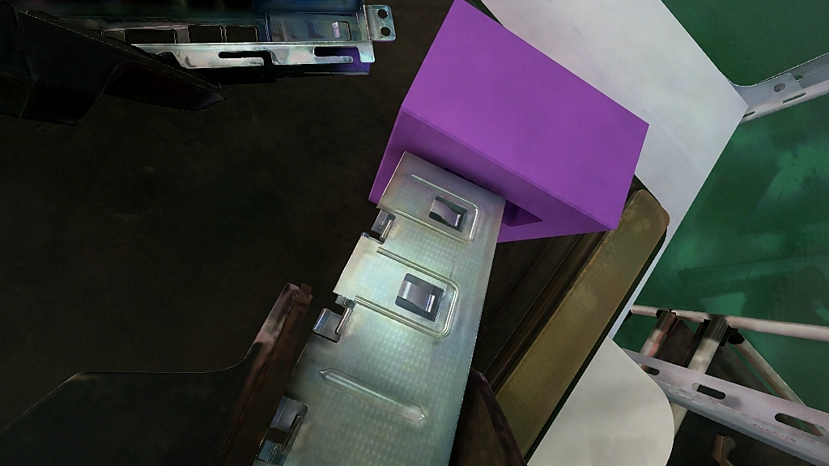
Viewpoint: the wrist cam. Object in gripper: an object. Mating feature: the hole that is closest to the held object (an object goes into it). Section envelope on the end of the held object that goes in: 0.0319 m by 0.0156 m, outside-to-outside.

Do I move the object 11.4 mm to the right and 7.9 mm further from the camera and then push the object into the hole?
No. Tilt the object's rear end 3° to the left and 18° further from the camera, pivoting on its leading end. Twist it 7° clockwise, as seen from its rear end. Then make that move, and guide it straight in.

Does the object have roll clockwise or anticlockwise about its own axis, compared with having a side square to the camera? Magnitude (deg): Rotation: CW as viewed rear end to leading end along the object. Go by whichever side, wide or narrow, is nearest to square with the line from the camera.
7° clockwise

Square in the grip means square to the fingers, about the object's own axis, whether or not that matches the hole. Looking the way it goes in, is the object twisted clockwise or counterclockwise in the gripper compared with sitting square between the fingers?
It's twisted counterclockwise in the gripper.

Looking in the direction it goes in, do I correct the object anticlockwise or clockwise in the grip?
clockwise

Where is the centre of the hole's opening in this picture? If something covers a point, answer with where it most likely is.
x=482, y=200

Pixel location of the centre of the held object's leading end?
x=448, y=186

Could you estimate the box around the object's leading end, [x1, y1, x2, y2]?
[395, 146, 508, 219]

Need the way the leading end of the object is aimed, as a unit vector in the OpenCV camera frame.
[0.34, -0.81, 0.47]

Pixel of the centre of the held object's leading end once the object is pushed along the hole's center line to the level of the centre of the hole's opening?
x=451, y=178
